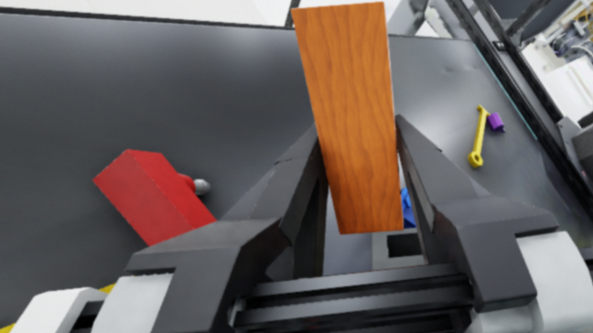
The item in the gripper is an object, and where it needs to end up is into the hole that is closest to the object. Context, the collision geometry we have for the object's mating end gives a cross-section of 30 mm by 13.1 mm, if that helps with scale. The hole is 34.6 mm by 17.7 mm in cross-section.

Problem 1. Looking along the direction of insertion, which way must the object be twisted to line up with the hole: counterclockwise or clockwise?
counterclockwise
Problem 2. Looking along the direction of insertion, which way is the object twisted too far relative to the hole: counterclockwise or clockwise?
clockwise
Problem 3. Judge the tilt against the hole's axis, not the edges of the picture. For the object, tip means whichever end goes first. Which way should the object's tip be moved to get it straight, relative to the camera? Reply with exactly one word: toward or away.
away
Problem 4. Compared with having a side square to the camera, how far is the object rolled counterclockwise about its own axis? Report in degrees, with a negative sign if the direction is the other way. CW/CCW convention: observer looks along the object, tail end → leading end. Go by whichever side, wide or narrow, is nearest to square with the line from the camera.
-9
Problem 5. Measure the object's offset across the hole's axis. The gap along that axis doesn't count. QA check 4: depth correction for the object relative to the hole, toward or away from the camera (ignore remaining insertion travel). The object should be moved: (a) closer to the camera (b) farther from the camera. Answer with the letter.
b
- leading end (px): (372, 228)
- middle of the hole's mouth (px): (414, 243)
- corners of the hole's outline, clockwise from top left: (386, 235), (439, 230), (444, 252), (387, 258)
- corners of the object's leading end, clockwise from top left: (343, 225), (403, 221), (403, 231), (339, 235)
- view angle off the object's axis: 63°
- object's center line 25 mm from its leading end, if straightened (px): (365, 189)
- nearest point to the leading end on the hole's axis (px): (414, 201)
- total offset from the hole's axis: 27.5 mm
